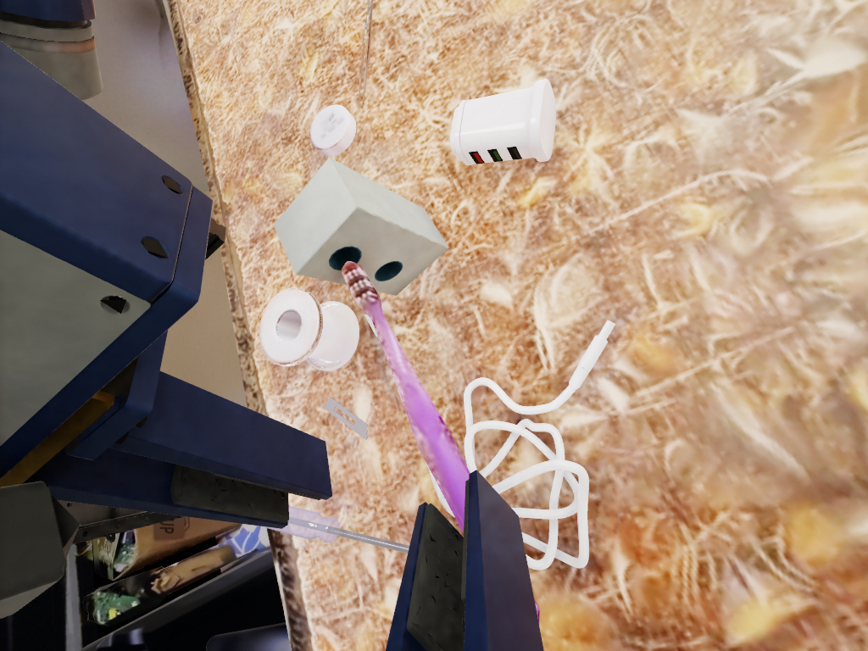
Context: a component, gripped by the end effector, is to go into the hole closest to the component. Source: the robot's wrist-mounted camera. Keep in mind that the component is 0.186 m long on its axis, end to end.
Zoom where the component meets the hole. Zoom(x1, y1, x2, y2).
zoom(310, 220, 430, 340)
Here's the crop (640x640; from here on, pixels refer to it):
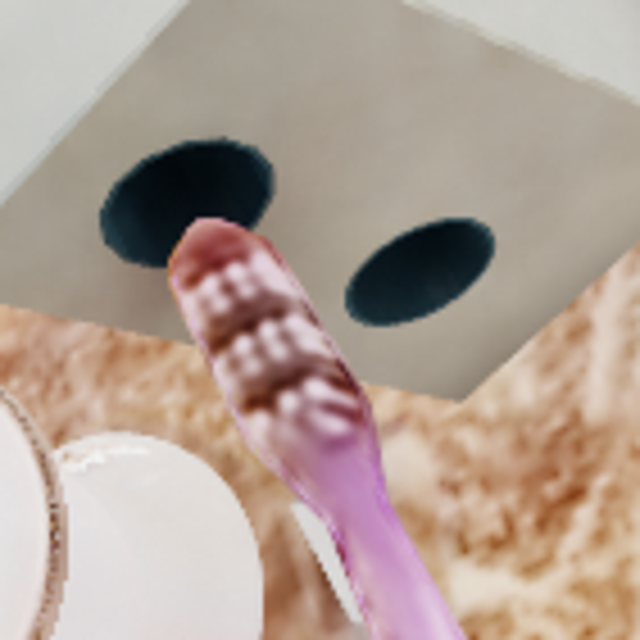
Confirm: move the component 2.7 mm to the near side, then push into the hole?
No. Tilt the component's back end 7° to the far side, pivoting on its leading end. Then make that move, and push it straight in.
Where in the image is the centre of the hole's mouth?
(187, 206)
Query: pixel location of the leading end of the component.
(211, 239)
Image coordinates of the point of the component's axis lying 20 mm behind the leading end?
(281, 380)
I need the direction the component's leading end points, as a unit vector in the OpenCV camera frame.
[-0.44, -0.77, 0.47]
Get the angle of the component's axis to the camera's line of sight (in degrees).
50
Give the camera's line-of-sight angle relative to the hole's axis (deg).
55
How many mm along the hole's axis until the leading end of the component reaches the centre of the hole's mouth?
3.1 mm
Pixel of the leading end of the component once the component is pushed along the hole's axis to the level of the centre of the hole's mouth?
(199, 217)
